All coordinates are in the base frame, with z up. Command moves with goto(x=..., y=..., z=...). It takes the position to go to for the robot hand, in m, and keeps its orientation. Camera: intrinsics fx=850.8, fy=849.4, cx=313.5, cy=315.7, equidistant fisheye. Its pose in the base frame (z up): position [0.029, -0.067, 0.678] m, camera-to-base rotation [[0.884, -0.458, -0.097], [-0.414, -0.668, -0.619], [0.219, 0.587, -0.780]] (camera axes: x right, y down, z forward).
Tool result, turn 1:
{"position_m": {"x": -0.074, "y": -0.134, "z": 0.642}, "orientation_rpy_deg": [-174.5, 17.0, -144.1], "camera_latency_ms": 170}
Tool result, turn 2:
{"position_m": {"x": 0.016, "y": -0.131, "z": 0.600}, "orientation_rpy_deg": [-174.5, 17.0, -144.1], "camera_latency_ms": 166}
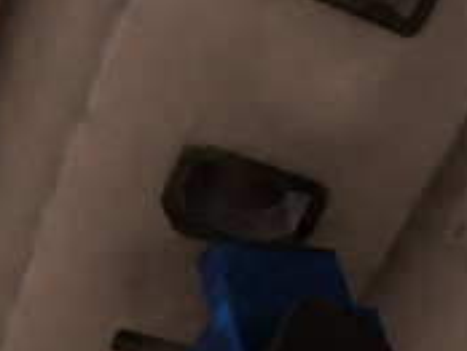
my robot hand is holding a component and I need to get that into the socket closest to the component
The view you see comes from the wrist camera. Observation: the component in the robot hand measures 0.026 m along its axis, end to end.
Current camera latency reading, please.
166 ms
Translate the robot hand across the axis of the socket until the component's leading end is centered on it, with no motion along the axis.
goto(x=0.016, y=-0.131, z=0.600)
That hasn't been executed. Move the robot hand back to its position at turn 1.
goto(x=-0.074, y=-0.134, z=0.642)
